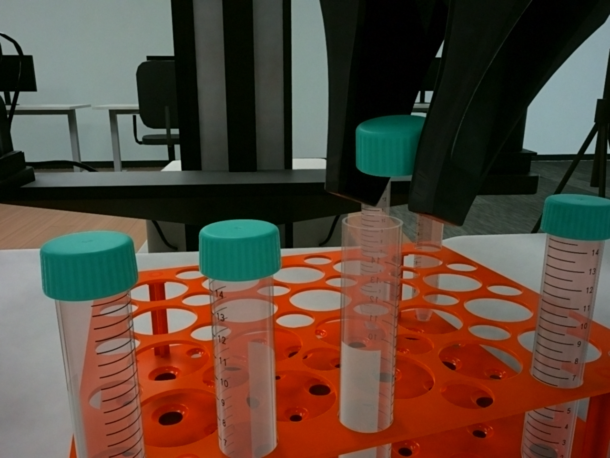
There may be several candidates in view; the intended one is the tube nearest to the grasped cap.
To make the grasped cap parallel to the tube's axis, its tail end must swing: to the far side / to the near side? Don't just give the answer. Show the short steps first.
If it were straight, the grasped cap would be seen about 82° from end-on
It's seen about 71° from end-on
Its tail end leans 82 - 71 = 11° to the near side, so its bottom points to the far side
Answer: Far side
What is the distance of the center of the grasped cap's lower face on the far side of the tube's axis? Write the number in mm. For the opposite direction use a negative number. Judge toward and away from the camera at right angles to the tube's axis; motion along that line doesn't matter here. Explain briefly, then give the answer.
Bottom at (396, 163), tube at (372, 221)
Gap along the axis ≈ 16.3 mm
Pushed straight on, it lands at (393, 223)
Its miss has a component of 0.8 px to the near side
Scale that way ≈ 0.9 px/mm
Offset = 0.8 / 0.9 = 0.9 mm
Answer: -0.9
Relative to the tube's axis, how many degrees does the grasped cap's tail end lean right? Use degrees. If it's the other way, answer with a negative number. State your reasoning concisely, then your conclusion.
Bottom at (396, 163)
10 mm back along its center line: (395, 126)
If it were straight, that would be at (398, 124)
The difference has a component of 2.9 px left
At about 3.93 px/mm, that's 2.9 / 3.93 = 0.7 mm
Its tail end leans asin(0.7 / 10) = 4° that way, so its bottom points right
Answer: -4
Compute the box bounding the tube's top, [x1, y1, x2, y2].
[342, 214, 403, 229]
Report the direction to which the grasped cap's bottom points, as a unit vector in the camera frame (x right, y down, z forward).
[0.10, 0.90, 0.42]
